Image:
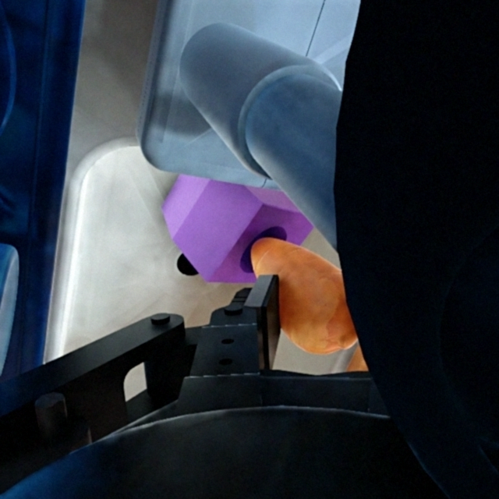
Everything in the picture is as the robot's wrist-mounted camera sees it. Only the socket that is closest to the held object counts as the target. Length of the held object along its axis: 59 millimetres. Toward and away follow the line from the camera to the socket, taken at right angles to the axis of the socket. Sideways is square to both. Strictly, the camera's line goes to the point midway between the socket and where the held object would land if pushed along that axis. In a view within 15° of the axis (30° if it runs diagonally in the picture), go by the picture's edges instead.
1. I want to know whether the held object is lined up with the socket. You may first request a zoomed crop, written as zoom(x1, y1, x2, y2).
zoom(170, 150, 400, 380)
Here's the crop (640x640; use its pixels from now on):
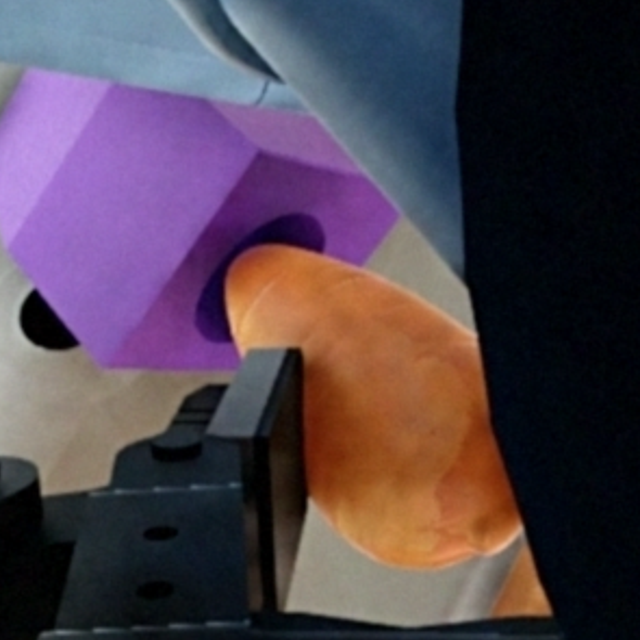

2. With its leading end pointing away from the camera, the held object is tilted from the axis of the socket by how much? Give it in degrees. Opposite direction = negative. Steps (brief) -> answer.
If it were straight, the held object would be seen about 61° from end-on
It's seen about 52° from end-on
Its tail end leans 61 - 52 = 9° nearer to the camera, so its leading end points further from the camera
Answer: +9

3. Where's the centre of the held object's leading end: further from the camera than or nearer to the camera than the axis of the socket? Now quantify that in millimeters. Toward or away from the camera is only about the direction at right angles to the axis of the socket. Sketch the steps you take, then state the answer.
Leading end at x=247, y=259, socket at x=262, y=279
Gap along the axis ≈ 1.7 mm
Pushed straight in, it lands at x=240, y=252
Its miss has a component of 34.9 px nearer to the camera
Scale that way ≈ 3.1 px/mm
Offset = 34.9 / 3.1 = 11.3 mm
Answer: Nearer, 11.3 mm
